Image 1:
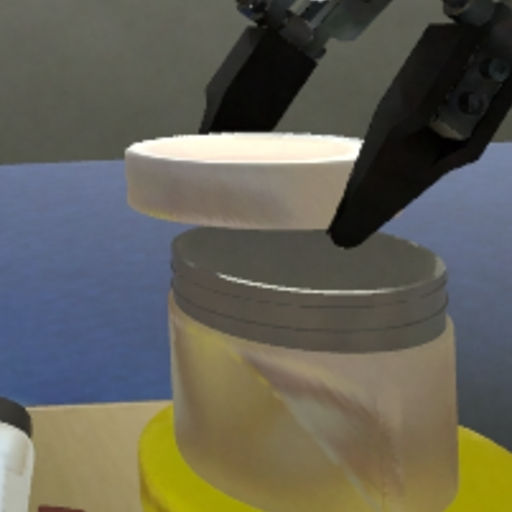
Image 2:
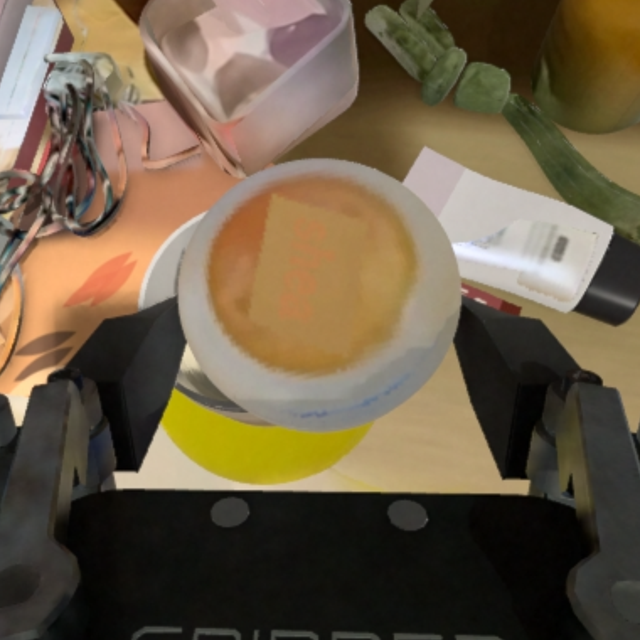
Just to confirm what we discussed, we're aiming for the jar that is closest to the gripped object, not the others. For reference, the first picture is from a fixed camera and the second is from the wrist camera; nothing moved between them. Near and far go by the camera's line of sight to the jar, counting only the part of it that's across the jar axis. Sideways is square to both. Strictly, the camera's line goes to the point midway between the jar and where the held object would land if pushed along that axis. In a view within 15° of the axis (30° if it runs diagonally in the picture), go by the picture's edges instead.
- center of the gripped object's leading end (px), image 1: (258, 204)
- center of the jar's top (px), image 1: (300, 252)
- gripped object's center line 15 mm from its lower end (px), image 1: (254, 150)
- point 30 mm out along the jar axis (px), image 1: (295, 135)
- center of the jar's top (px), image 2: (241, 299)
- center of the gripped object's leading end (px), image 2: (317, 301)
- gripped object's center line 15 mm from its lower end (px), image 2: (317, 283)
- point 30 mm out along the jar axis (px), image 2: (214, 261)
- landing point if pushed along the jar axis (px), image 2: (319, 308)
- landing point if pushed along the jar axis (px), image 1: (259, 227)

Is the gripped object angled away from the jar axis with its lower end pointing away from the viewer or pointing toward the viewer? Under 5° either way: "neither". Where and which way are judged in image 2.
neither

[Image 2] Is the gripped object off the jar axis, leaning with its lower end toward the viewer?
no

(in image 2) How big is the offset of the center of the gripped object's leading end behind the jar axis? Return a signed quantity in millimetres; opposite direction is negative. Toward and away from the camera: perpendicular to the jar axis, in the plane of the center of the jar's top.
-13

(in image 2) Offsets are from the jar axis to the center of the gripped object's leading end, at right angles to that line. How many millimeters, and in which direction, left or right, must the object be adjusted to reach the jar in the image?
19 mm, left

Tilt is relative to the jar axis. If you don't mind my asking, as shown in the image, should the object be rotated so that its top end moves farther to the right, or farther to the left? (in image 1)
Its top end should move 2° farther to the right.

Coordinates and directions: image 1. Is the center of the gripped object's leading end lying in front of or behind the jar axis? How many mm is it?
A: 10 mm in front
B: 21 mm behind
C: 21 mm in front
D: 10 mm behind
B

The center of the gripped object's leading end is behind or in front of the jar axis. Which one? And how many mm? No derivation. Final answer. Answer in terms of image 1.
behind, 21 mm
